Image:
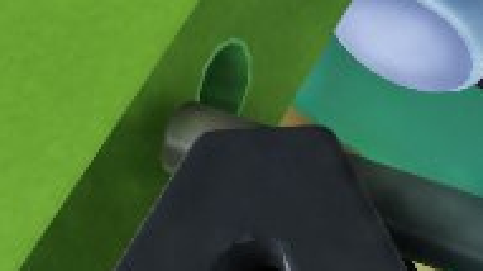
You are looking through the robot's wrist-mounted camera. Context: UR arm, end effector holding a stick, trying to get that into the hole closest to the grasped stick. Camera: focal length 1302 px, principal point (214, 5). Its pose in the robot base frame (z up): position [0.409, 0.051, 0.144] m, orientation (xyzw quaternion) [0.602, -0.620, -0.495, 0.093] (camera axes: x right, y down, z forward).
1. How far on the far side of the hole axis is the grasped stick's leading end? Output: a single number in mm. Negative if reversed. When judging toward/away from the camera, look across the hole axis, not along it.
-9.6
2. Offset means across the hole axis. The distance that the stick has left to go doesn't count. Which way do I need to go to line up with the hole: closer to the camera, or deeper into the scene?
Deeper into the scene.
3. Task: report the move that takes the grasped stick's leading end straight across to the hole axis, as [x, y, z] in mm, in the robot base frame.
[-5.1, 0.0, -10.5]
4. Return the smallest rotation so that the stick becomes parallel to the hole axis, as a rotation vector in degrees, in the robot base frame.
[-1, 0, 6]
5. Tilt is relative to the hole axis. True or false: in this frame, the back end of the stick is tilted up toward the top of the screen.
False
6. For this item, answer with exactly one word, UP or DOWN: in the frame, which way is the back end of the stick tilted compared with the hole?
DOWN
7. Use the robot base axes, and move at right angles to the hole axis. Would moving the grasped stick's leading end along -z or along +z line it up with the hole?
-z
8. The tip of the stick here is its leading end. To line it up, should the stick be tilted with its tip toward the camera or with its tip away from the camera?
Tilt it 6° with its tip away from the camera.
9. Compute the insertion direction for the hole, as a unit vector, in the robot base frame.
[0.00, 1.00, 0.00]
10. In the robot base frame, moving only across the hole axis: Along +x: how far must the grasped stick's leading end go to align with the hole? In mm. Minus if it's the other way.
-5.1
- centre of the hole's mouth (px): (224, 87)
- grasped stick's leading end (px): (176, 134)
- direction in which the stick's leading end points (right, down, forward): [-0.87, -0.26, 0.42]
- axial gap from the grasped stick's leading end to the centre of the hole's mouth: 1.1 mm
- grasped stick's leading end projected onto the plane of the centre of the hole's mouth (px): (167, 131)
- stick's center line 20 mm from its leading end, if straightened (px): (336, 185)
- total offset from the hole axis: 11.7 mm
